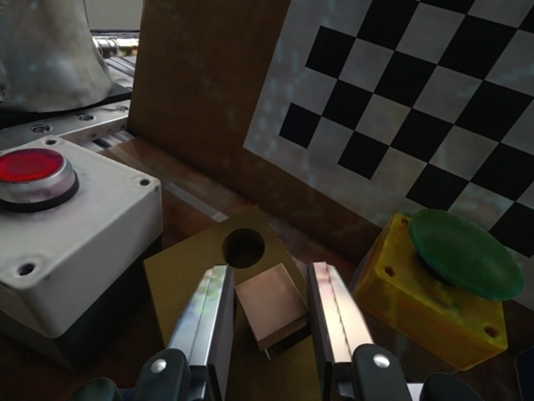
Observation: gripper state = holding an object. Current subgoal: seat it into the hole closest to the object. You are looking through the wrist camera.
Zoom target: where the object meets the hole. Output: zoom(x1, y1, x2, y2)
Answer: zoom(200, 220, 360, 380)
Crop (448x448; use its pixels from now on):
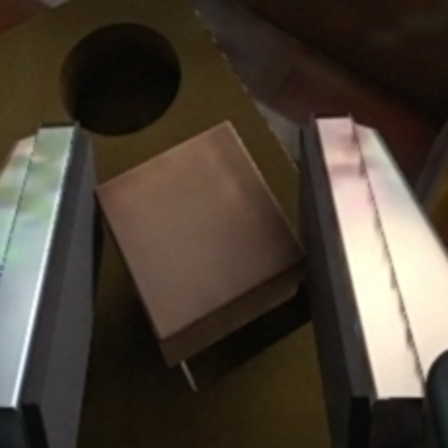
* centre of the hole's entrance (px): [225, 277]
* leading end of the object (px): [201, 263]
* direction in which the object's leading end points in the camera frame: [0.04, 0.59, 0.81]
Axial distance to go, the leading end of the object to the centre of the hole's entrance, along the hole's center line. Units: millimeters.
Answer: Hard to tell when looking along the axis: probably 0 to 13 mm. A side view would settle it.
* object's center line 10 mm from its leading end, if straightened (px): [193, 244]
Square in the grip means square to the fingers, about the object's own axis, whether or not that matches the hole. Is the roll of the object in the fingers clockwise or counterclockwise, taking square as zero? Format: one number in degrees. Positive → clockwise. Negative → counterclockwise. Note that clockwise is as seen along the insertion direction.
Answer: -26
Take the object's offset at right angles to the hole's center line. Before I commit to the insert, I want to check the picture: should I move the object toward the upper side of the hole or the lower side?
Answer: Move it toward the lower side in the picture.
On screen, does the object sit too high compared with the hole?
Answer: Yes
